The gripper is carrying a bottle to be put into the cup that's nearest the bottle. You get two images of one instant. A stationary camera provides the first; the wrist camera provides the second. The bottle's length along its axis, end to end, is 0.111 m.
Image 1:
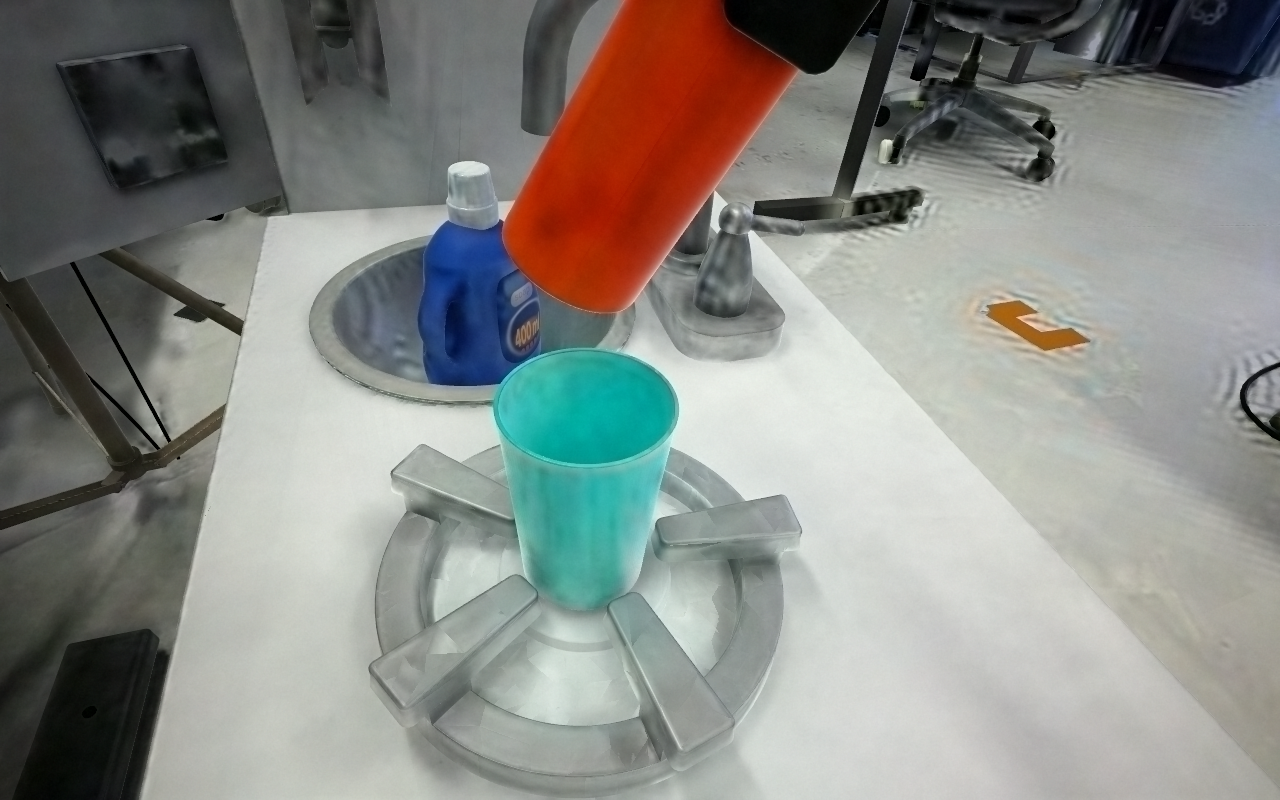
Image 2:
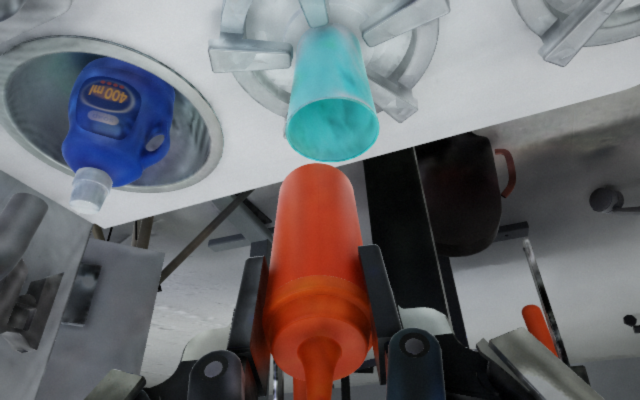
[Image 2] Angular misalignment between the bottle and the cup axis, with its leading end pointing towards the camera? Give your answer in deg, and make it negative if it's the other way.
-26
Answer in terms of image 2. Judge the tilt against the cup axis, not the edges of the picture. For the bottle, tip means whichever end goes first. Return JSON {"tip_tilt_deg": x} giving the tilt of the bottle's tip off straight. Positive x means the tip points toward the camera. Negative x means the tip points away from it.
{"tip_tilt_deg": -26}
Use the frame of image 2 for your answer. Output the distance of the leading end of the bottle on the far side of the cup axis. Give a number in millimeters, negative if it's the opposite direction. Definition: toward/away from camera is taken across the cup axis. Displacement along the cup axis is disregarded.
6
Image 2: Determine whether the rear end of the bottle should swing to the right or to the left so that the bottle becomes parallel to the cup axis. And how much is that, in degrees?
left, 1 degree
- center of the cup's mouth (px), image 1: (587,401)
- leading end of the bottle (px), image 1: (569,263)
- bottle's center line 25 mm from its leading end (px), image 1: (620,177)
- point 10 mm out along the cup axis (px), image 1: (588,371)
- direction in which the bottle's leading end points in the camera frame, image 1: [-0.51, 0.64, 0.58]
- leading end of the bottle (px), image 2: (316,195)
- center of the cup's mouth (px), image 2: (332,132)
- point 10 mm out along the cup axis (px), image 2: (333,147)
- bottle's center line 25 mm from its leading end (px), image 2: (317,223)
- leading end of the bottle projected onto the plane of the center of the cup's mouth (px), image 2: (315,141)
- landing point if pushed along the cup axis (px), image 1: (568,378)
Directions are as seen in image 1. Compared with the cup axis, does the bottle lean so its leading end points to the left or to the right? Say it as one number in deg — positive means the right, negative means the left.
-26
